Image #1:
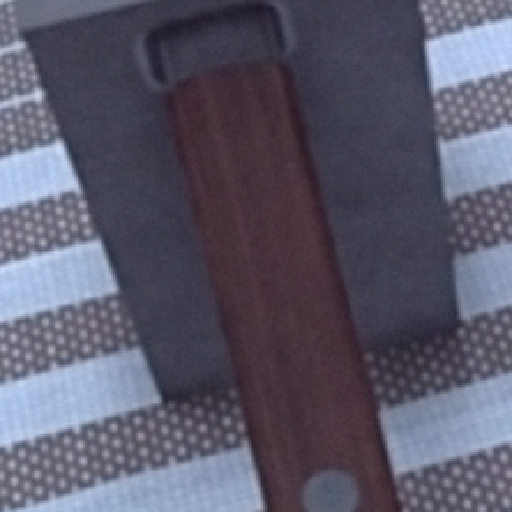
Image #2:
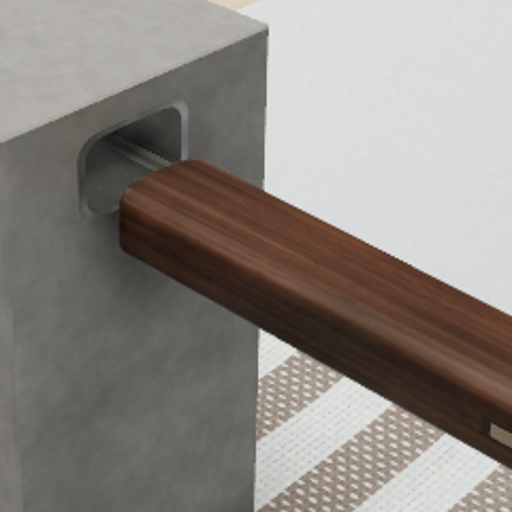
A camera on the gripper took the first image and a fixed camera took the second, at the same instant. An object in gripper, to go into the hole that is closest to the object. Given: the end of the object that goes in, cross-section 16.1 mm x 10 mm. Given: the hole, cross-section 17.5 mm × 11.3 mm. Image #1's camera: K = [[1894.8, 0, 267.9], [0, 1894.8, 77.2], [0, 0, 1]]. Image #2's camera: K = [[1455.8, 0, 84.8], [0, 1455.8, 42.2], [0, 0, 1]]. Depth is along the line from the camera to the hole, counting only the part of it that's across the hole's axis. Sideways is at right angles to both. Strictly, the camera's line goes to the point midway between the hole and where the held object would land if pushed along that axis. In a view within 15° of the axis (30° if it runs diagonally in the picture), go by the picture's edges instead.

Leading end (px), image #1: (228, 86)
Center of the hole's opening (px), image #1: (215, 44)
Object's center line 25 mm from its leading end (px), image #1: (267, 244)
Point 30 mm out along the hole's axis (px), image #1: (261, 235)
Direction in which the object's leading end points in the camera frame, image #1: [-0.20, -0.74, 0.64]
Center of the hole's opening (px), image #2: (134, 158)
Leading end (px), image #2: (151, 198)
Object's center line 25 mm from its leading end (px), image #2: (293, 275)
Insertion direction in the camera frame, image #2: [-0.66, -0.30, 0.69]
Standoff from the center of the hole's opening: 3 mm
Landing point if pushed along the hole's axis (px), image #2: (137, 191)
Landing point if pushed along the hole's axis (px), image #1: (224, 69)
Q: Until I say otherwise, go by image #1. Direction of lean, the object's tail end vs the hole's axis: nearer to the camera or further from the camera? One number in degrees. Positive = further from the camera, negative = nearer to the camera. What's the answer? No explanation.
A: 0
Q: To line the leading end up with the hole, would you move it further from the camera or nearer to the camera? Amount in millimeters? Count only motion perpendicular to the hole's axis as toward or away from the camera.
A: 5 mm nearer
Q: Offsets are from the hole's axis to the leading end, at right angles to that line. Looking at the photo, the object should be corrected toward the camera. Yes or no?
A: Yes
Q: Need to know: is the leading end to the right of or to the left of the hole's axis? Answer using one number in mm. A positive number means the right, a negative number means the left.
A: 0
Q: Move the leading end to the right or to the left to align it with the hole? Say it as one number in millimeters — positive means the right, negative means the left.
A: 0
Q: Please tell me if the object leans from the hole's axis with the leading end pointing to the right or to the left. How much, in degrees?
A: 0 degrees
